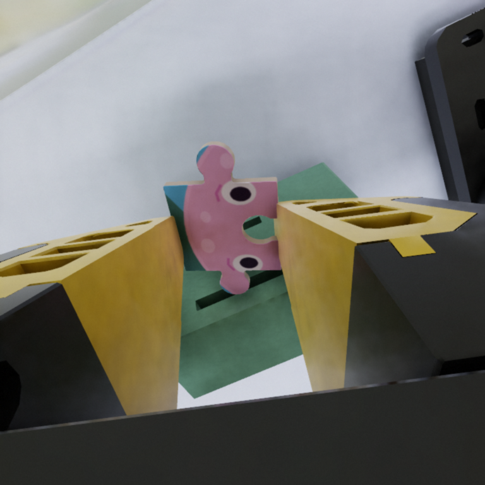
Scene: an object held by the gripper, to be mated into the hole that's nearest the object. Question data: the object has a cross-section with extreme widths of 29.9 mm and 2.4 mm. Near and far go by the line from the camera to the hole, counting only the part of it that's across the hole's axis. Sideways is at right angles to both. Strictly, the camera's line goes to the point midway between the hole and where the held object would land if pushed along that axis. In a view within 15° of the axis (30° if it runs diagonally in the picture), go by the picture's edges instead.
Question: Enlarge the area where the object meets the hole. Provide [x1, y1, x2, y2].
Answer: [40, 120, 300, 380]
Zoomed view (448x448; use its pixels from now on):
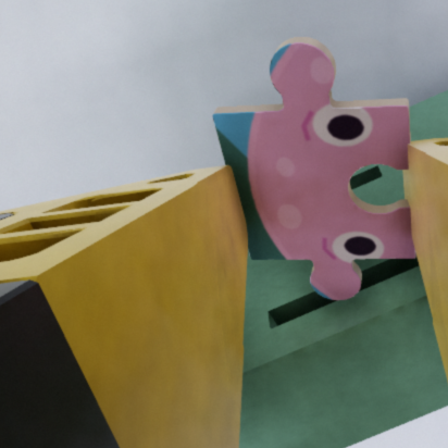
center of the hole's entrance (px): (343, 288)
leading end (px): (338, 296)
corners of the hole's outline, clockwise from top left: (267, 311), (415, 247), (423, 264), (270, 329)
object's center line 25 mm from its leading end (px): (321, 189)
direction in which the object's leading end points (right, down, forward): [0.10, 0.79, 0.60]
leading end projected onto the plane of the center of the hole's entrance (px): (343, 304)
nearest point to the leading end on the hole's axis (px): (339, 280)
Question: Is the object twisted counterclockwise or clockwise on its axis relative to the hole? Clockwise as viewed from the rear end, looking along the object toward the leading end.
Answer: clockwise
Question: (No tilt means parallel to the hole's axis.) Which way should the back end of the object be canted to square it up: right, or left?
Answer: It should be canted left.
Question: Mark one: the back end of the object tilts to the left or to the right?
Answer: right
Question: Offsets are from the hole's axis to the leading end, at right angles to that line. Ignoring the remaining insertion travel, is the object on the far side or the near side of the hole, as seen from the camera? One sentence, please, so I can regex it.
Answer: It is on the near side.
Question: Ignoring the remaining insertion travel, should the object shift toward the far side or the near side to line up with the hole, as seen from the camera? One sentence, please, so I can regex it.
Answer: It should shift toward the far side.
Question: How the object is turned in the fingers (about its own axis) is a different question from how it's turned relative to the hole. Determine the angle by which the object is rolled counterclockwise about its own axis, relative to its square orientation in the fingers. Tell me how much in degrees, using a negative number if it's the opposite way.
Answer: -10
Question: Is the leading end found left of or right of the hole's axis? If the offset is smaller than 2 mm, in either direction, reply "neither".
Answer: neither
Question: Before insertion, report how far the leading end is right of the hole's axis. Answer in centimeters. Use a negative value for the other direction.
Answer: -0.16
